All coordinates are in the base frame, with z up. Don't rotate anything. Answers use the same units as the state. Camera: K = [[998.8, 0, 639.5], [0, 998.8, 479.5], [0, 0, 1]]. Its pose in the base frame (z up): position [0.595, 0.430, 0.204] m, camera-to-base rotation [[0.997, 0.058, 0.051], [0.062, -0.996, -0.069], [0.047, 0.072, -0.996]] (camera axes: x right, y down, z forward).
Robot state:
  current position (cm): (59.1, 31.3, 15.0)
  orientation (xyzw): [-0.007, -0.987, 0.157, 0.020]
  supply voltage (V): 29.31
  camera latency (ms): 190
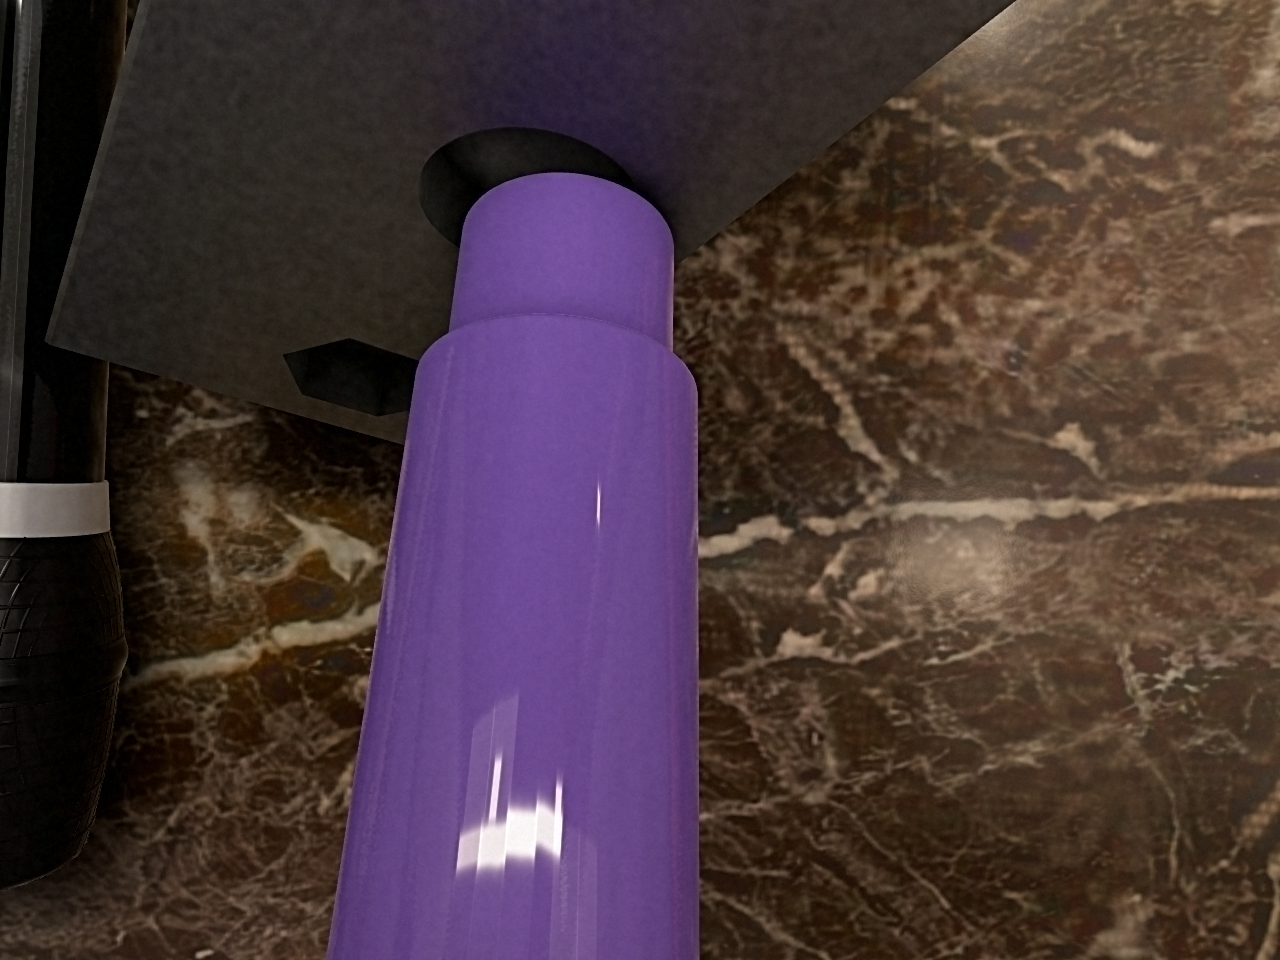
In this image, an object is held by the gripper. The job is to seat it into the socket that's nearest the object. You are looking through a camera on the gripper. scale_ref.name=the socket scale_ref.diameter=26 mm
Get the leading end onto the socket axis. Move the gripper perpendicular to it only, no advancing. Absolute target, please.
(58.6, 31.5, 15.3)
